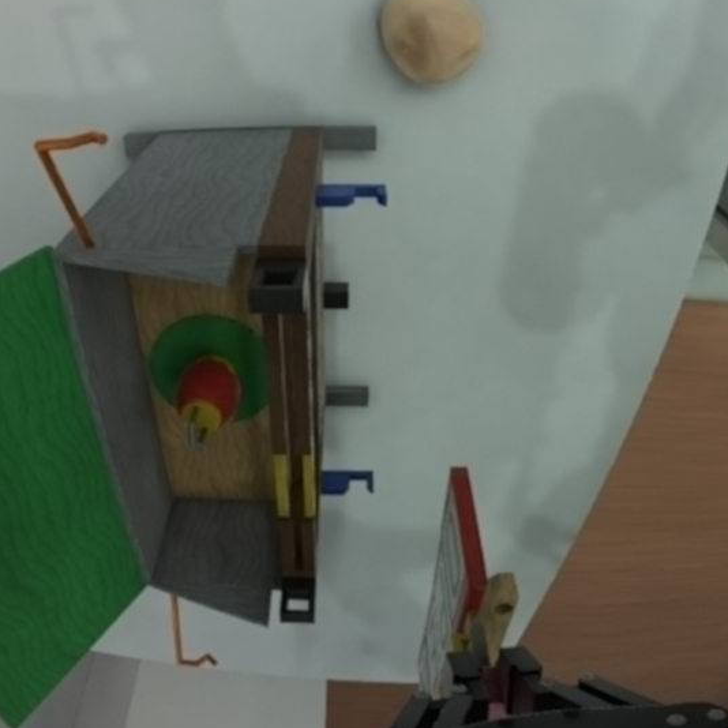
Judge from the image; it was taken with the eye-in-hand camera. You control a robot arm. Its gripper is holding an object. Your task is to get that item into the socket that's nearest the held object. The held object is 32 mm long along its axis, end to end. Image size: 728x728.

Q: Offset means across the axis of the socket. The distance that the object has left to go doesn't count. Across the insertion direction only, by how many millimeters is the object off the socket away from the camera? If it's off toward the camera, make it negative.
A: +2 mm

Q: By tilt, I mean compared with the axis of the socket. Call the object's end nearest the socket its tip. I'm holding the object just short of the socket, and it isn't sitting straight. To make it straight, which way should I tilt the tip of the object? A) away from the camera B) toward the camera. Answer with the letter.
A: A

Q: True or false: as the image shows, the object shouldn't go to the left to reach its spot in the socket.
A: True

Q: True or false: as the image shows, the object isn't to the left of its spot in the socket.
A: False

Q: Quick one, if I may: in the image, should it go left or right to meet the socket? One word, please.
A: right
